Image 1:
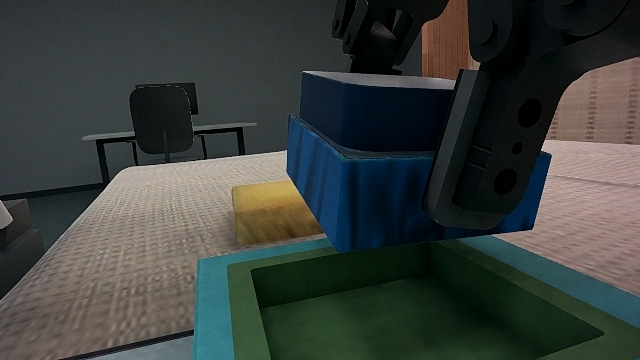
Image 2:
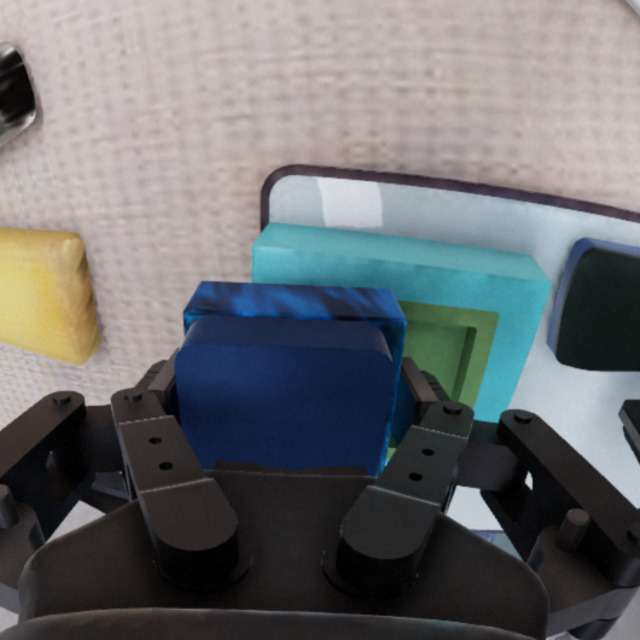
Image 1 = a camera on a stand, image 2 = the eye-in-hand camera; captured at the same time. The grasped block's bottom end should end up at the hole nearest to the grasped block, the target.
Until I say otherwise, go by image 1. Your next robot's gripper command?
Tilt the grasped block's back end 9 deg to the left and 6 deg further from the camera, pivoting on its leading end. Move the grasped block 2 mm to the left and 38 mm nearer to the camera. Then push it straight in.
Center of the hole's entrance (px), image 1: (388, 297)
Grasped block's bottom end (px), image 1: (392, 198)
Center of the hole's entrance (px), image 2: (379, 388)
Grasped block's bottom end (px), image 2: (295, 367)
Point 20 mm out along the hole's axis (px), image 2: (378, 421)
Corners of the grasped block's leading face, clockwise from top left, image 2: (199, 278), (399, 288), (373, 438), (207, 429)
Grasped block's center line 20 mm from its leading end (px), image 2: (294, 399)
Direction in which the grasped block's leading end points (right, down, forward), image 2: [0.04, -0.38, 0.93]
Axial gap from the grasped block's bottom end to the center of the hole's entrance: 18 mm
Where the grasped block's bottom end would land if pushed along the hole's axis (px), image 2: (303, 341)
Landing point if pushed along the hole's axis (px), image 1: (393, 246)
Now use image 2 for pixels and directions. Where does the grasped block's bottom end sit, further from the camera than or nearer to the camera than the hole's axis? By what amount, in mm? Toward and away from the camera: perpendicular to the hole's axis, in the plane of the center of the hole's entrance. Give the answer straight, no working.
18 mm nearer
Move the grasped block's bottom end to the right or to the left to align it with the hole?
Right
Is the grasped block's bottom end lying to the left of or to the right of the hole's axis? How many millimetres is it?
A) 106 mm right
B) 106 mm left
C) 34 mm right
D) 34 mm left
D
